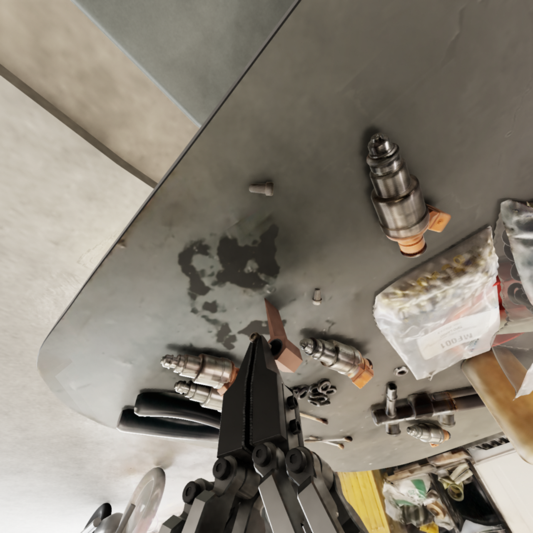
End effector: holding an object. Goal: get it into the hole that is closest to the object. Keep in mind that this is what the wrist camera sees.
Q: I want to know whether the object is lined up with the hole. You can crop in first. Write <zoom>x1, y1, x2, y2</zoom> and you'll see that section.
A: <zoom>230, 290, 330, 390</zoom>
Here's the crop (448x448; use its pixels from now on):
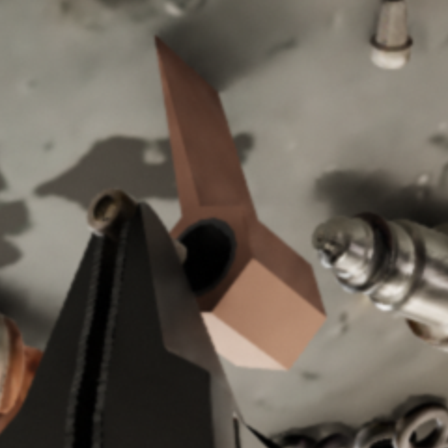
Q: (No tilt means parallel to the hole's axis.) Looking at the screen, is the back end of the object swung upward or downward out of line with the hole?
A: downward
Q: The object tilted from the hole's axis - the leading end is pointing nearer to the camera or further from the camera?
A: Nearer
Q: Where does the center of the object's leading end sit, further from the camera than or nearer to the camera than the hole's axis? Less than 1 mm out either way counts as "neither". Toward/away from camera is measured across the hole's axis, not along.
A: neither
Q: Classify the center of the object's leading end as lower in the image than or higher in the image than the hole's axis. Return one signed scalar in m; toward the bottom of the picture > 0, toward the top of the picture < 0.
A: +0.0019
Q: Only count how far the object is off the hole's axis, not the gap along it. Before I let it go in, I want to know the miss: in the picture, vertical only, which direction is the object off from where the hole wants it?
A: Down
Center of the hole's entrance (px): [200, 257]
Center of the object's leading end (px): [178, 259]
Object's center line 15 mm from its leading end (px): [104, 208]
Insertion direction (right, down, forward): [0.57, 0.60, 0.56]
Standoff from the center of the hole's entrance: 0.0025 m
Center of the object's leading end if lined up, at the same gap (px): [189, 249]
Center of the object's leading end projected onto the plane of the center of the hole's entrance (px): [188, 267]
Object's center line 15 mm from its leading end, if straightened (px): [109, 206]
